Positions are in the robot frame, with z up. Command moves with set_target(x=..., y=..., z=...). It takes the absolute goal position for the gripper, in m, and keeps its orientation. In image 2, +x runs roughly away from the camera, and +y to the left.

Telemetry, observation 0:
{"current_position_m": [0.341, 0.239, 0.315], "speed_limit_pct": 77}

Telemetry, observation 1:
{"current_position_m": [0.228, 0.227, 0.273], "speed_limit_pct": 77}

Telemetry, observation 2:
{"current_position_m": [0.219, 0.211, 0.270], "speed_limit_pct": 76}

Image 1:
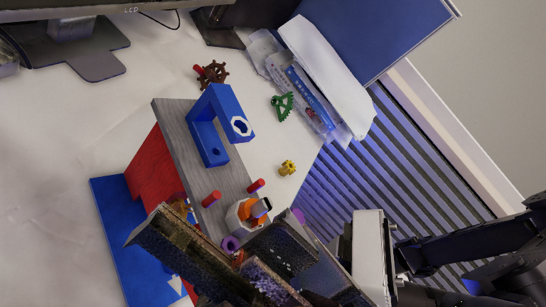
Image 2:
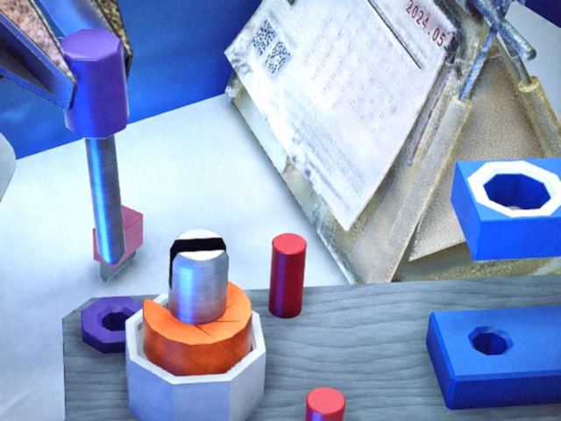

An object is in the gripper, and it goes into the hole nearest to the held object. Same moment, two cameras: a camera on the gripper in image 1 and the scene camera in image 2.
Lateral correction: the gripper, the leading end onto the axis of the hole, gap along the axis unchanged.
set_target(x=0.221, y=0.210, z=0.270)
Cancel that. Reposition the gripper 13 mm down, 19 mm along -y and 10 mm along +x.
set_target(x=0.229, y=0.192, z=0.257)
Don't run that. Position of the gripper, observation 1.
[0.228, 0.227, 0.273]
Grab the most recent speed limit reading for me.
76%
